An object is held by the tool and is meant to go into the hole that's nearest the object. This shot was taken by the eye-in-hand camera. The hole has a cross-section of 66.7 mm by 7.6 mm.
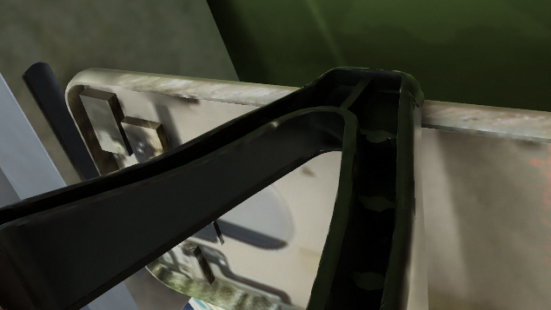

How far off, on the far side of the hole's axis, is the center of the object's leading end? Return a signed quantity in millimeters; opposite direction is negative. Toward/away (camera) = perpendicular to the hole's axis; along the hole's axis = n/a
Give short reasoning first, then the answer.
Leading end at (111, 179), hole at (94, 175)
Gap along the axis ≈ 3.9 mm
Pushed straight in, it lands at (101, 177)
Its miss has a component of 7.1 px away from the camera
Scale that way ≈ 3.06 px/mm
Offset = 7.1 / 3.06 = 2.3 mm
Answer: 2.3
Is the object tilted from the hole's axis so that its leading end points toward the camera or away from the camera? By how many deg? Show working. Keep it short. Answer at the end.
Leading end at (111, 179)
50 mm back along its center line: (292, 226)
If it were straight, that would be at (282, 223)
The difference has a component of 11.1 px away from the camera
At about 2.99 px/mm, that's 11.1 / 2.99 = 3.7 mm
Its back end leans asin(3.7 / 50) = 4° that way, so its leading end points toward the camera
Answer: Toward, 4°
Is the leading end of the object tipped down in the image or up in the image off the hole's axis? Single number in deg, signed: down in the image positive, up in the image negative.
0
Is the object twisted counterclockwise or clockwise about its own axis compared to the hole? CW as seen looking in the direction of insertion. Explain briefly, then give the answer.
Across its leading end, its midline runs from (103, 187) to (119, 171)
Matched to the hole, that would run from (103, 187) to (118, 171)
So it's rolled about 2° clockwise
Answer: Clockwise
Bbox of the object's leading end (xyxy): [60, 83, 153, 265]
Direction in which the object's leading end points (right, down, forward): [-0.71, -0.07, 0.70]
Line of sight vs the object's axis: 46°
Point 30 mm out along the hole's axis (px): (182, 198)
